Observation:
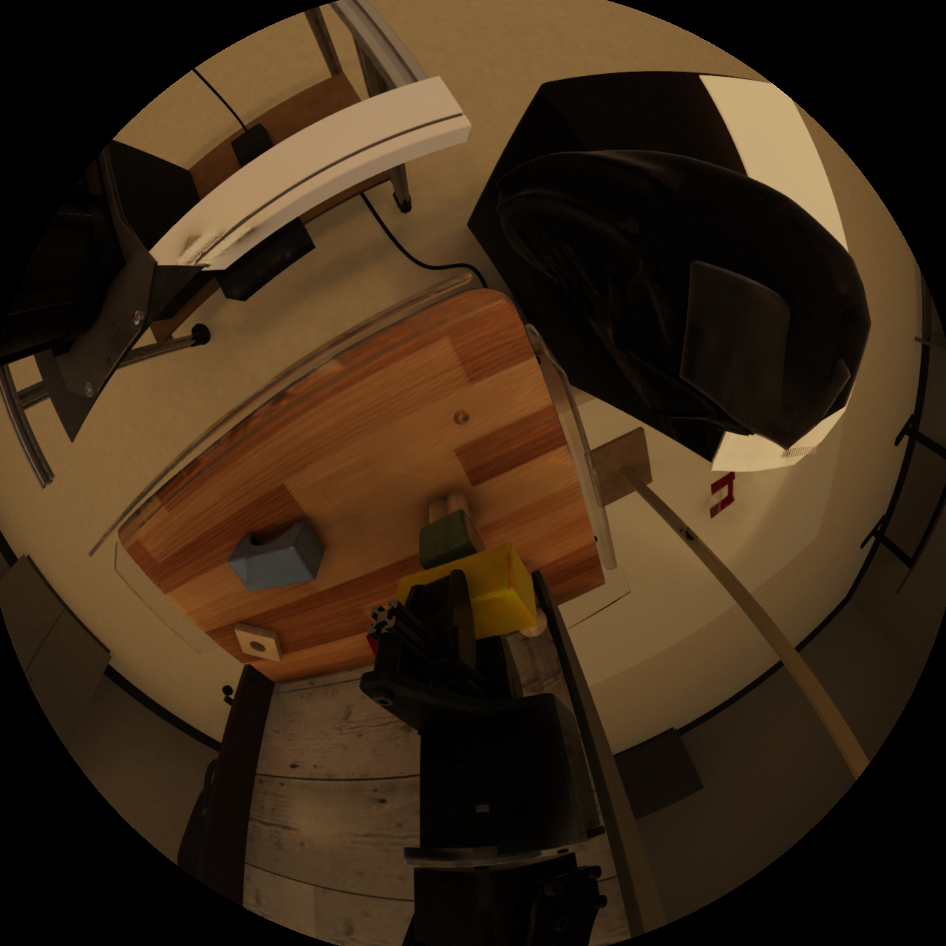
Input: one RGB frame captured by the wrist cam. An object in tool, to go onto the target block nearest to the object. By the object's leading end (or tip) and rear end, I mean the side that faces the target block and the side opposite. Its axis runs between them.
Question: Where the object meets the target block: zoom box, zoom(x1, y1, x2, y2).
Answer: zoom(370, 460, 590, 680)
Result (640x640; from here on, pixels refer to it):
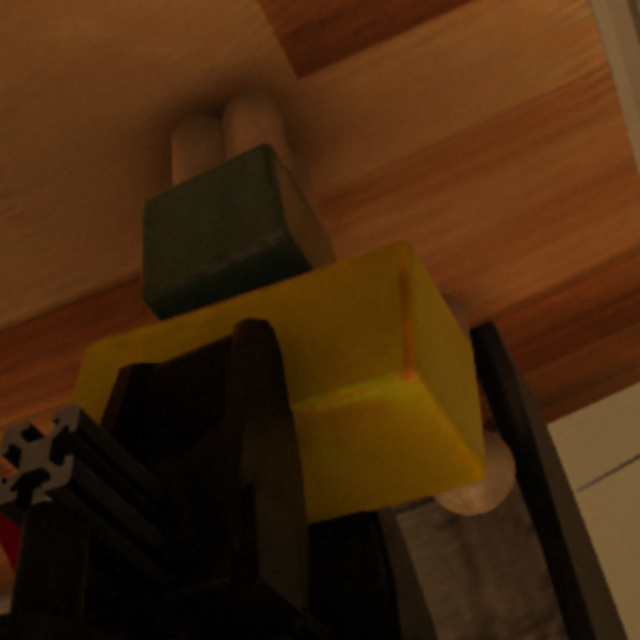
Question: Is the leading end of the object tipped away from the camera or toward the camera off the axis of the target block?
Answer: toward
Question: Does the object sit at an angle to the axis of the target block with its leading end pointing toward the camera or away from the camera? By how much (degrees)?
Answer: toward, 2°
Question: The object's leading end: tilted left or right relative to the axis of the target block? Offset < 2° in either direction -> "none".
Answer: right
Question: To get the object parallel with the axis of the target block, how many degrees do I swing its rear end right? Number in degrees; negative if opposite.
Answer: 10
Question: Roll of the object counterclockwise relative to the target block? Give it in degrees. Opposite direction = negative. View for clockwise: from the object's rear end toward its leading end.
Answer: 2
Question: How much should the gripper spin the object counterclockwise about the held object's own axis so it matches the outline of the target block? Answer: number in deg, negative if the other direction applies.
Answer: -2
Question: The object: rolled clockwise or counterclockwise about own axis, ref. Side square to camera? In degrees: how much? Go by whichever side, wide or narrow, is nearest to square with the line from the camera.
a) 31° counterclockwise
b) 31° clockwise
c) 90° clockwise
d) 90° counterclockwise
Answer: a
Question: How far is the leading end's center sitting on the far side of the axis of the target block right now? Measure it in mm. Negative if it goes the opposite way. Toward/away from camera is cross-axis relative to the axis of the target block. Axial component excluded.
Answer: -0.1
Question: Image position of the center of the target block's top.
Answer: (251, 320)
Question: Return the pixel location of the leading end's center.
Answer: (276, 347)
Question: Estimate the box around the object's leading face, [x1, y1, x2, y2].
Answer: [84, 232, 474, 435]
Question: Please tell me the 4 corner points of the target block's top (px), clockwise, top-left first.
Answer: (137, 298), (287, 231), (358, 338), (219, 396)
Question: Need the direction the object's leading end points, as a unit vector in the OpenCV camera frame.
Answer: [0.04, -0.49, 0.87]
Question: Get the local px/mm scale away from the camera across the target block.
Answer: 4.1
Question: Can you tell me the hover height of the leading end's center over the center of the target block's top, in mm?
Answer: 7.6 mm
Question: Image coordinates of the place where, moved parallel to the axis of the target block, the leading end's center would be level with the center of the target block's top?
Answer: (271, 317)
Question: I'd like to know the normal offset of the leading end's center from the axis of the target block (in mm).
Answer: 3.6 mm
